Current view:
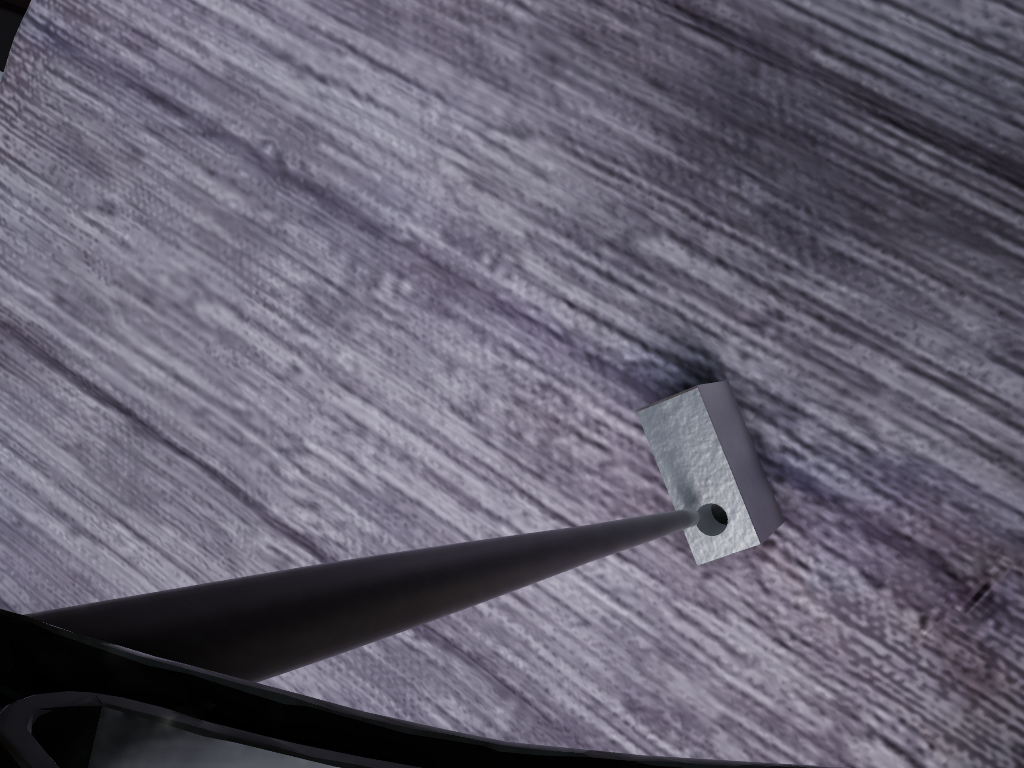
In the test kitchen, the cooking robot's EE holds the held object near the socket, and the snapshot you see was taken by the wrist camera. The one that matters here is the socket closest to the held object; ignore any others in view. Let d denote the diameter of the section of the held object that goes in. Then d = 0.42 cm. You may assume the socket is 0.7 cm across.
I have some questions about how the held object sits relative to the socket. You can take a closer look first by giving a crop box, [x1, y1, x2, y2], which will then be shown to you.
[630, 470, 740, 580]
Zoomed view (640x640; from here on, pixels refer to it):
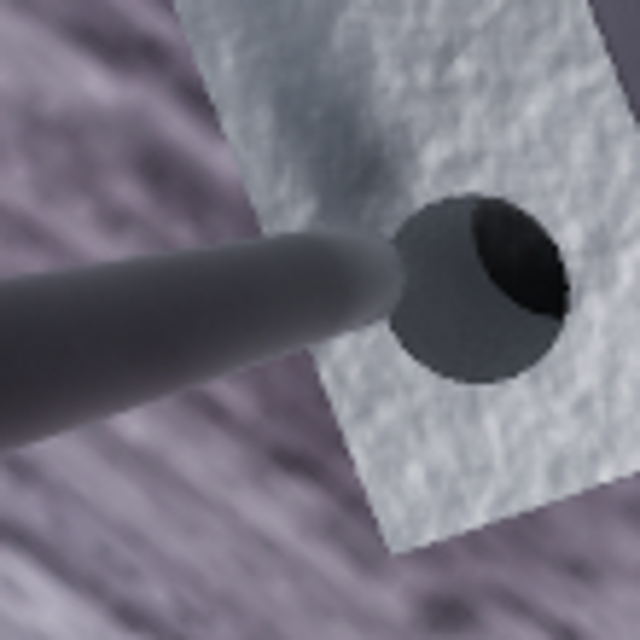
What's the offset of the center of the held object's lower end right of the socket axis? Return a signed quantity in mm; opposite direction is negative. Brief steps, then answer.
Leading end at (358, 274), socket at (474, 289)
Gap along the axis ≈ 5.0 mm
Pushed straight in, it lands at (389, 254)
Its miss has a component of 85.3 px left
Scale that way ≈ 26.91 px/mm
Offset = 85.3 / 26.91 = 3.2 mm
=> -3.2
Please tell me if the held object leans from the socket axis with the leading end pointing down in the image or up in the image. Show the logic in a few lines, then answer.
Leading end at (358, 274)
30 mm back along its center line: (146, 328)
If it were straight, that would be at (149, 405)
The difference has a component of 77.1 px up in the image
At about 30.99 px/mm, that's 77.1 / 30.99 = 2.5 mm
Its back end leans asin(2.5 / 30) = 5° that way, so its leading end points down in the image
=> down
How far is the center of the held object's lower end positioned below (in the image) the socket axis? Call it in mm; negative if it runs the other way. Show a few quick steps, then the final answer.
Leading end at (358, 274), socket at (474, 289)
Gap along the axis ≈ 5.0 mm
Pushed straight in, it lands at (389, 254)
Its miss has a component of 29.3 px up in the image
Scale that way ≈ 26.98 px/mm
Offset = 29.3 / 26.98 = 1.1 mm
=> -1.1
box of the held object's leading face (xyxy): [307, 221, 410, 326]
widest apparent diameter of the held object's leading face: 106 px
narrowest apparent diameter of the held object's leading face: 102 px
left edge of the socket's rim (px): (379, 283)
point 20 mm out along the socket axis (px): (351, 373)
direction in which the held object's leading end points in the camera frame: [0.37, 0.05, 0.93]
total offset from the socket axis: 3.4 mm
